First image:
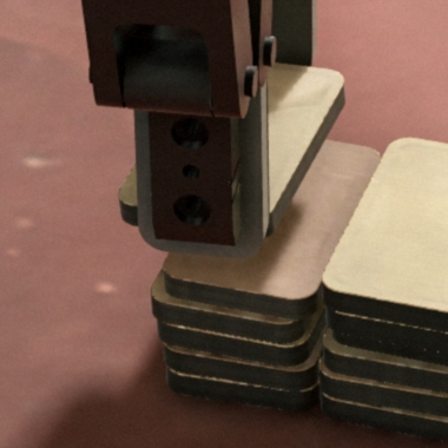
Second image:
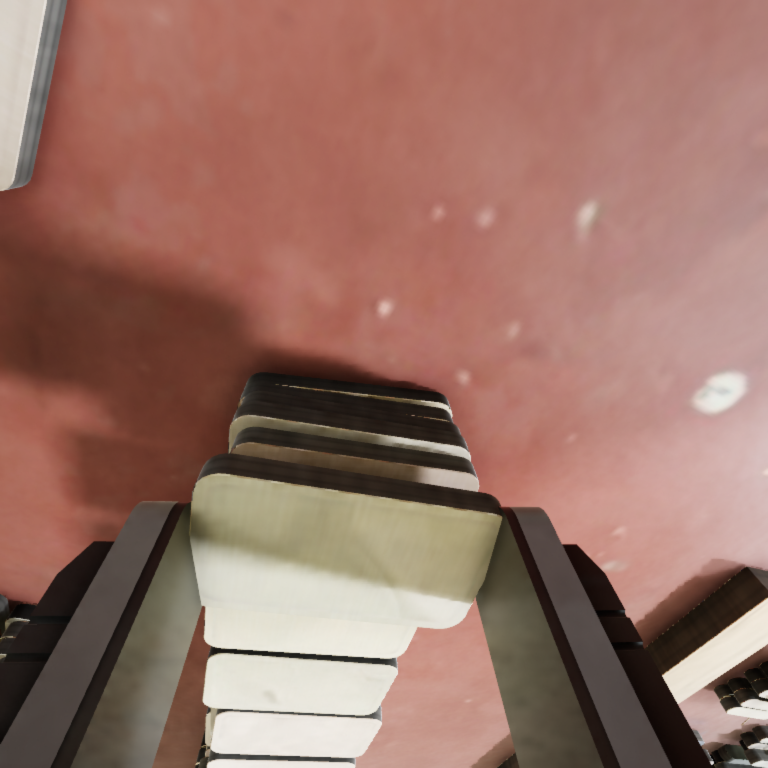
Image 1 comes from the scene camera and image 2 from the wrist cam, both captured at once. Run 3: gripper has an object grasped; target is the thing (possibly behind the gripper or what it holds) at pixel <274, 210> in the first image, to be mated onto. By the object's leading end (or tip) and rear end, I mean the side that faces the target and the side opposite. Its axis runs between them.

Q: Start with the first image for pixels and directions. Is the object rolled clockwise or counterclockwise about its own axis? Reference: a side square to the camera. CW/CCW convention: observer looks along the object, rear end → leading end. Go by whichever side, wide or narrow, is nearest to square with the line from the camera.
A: Clockwise

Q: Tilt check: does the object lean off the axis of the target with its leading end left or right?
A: Right

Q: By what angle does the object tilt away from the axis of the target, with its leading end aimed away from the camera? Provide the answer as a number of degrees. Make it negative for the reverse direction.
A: -0.8

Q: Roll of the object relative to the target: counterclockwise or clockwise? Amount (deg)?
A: Clockwise, 1.2 degrees

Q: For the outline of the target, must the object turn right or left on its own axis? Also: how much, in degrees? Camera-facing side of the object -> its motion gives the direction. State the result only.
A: Right, 1.2 degrees

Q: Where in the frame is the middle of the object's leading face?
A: (235, 157)

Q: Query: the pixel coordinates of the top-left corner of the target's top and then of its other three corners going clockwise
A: (239, 123), (388, 149), (311, 303), (154, 274)

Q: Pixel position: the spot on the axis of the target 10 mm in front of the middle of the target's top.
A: (273, 165)

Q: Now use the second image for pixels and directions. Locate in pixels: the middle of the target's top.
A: (349, 512)

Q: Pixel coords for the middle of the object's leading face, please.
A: (346, 538)

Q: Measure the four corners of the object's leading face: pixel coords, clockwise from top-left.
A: (204, 448), (508, 495), (452, 606), (193, 579)

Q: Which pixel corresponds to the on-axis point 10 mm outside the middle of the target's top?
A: (348, 555)

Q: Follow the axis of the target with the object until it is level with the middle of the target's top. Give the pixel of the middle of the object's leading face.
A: (347, 487)

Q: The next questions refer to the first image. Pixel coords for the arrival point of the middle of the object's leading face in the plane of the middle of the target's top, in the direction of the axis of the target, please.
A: (236, 209)
